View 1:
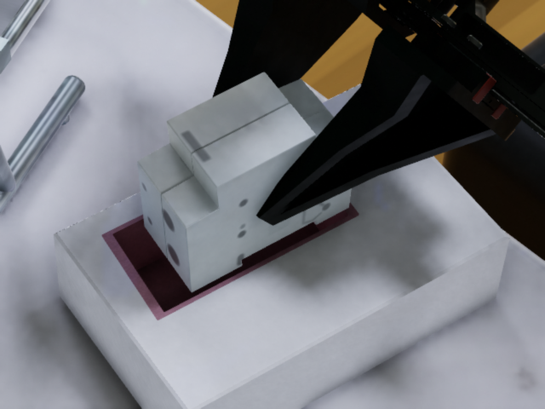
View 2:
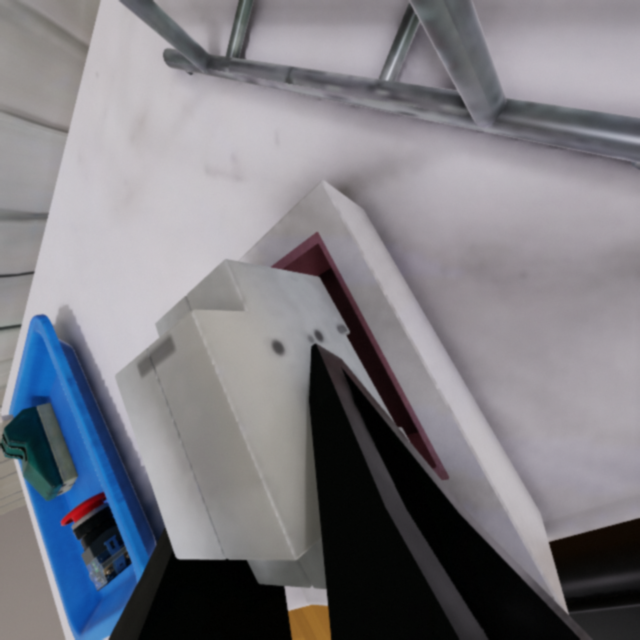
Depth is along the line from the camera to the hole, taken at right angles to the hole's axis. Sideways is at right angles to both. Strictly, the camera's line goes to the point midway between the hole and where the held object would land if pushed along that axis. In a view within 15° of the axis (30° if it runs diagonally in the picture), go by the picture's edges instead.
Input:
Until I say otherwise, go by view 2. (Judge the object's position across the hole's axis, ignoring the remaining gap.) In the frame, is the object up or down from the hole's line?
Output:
It's down from the line in the frame.
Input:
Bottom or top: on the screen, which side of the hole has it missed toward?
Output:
bottom
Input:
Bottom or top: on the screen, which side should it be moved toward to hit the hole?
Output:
top
